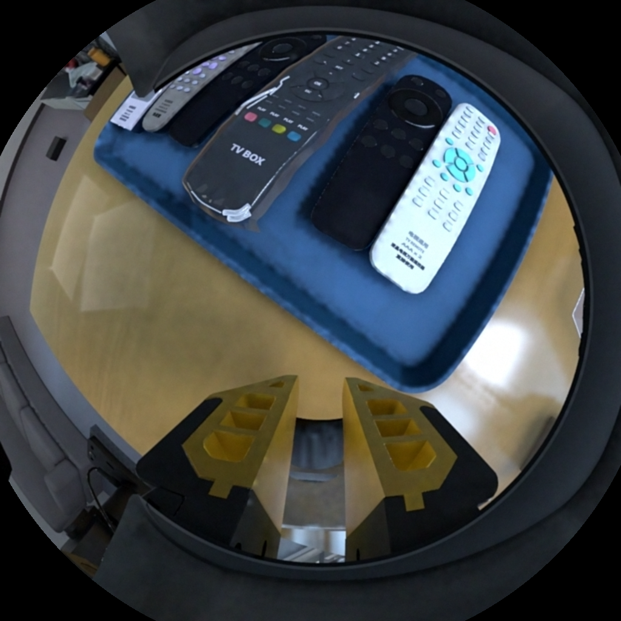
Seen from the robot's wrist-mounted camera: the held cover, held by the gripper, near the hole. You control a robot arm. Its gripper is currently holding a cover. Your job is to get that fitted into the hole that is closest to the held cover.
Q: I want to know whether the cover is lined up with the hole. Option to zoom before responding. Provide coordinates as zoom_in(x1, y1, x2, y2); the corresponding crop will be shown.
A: zoom_in(270, 420, 370, 520)
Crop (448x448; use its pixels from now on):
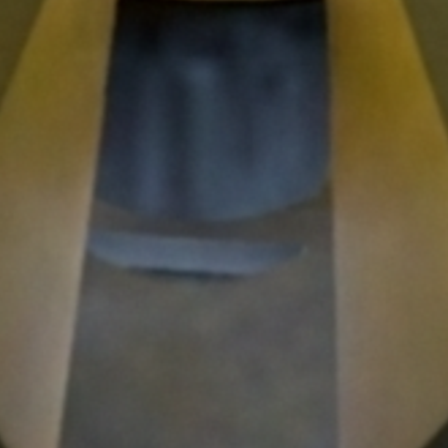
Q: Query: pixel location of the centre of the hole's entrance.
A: [183, 258]
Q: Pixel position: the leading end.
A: [183, 200]
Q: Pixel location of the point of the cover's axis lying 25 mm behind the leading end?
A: [188, 131]
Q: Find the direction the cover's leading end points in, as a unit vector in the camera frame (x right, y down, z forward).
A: [-0.02, 0.83, 0.55]
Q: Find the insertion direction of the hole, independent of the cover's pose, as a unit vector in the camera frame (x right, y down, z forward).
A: [-0.01, 0.83, 0.56]
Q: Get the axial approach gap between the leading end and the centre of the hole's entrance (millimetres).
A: 24
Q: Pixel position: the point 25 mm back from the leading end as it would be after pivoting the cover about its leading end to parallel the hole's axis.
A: [186, 134]
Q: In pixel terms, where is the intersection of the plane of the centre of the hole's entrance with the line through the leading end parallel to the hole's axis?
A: [181, 246]
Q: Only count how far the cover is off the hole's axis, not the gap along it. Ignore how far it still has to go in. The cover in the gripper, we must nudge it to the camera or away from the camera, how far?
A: To the camera, 2 mm.
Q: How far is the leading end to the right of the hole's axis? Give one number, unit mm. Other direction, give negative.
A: 0
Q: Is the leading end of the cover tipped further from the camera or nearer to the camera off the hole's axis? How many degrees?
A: 1 degree nearer
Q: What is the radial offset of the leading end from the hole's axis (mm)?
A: 2
